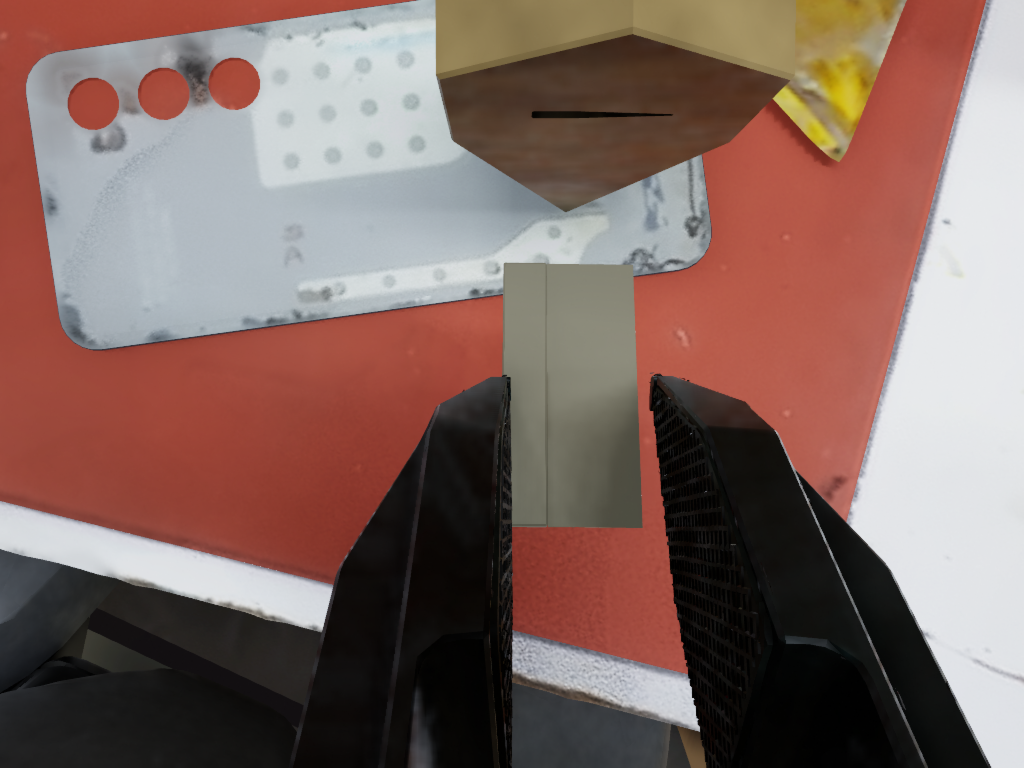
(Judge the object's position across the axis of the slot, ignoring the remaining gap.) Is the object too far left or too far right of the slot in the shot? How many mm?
Left, 5.1 mm

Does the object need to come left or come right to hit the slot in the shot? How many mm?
Right, 5.1 mm

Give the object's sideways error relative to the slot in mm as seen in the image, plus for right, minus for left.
-5.1 mm

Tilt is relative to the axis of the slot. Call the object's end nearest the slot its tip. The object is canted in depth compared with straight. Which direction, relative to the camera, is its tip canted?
Away from the camera

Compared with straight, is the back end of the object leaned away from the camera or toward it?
Toward the camera
